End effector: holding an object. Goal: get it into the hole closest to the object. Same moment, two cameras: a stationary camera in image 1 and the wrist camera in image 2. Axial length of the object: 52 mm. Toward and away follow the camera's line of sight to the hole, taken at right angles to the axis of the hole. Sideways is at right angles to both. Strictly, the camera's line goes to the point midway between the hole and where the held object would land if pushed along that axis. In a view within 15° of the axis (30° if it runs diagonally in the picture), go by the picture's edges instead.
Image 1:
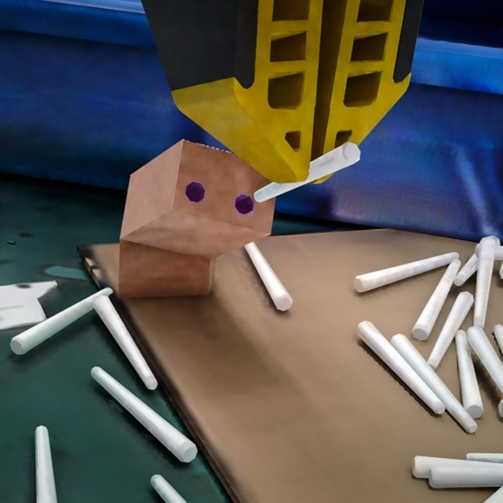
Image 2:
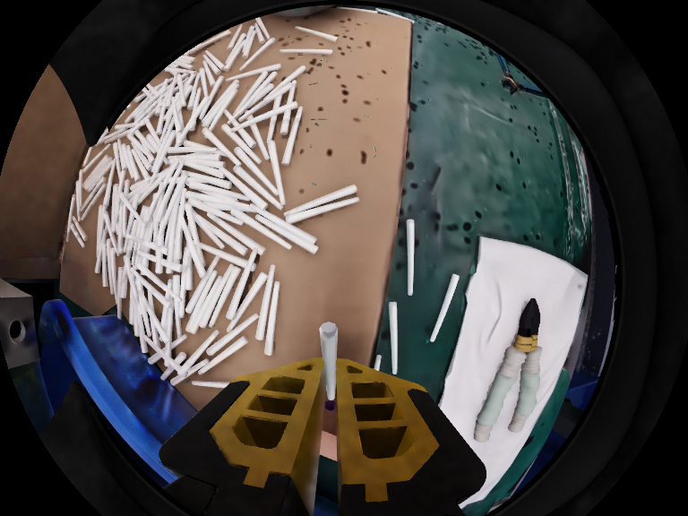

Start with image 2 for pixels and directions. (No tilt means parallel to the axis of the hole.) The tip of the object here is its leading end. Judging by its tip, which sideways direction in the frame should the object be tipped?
Left
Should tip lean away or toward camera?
toward
